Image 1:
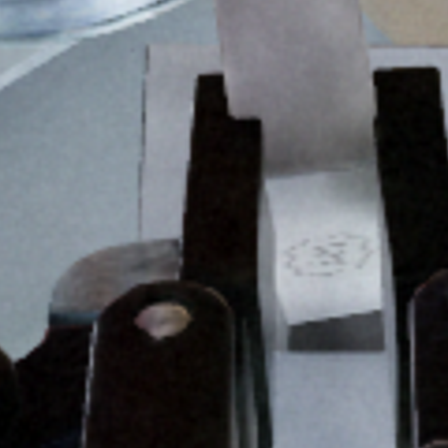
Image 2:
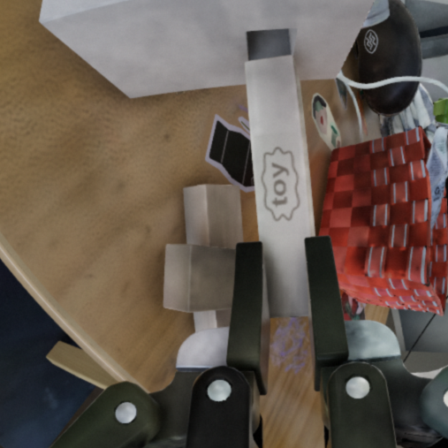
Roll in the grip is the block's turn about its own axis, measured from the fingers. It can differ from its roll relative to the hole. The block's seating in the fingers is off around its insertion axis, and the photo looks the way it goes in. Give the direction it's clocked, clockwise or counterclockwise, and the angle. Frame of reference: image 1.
counterclockwise, 6°
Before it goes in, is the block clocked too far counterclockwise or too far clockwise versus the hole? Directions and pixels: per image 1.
counterclockwise
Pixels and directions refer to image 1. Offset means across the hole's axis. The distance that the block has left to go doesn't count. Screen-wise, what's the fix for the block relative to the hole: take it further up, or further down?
Take it further down on the screen.
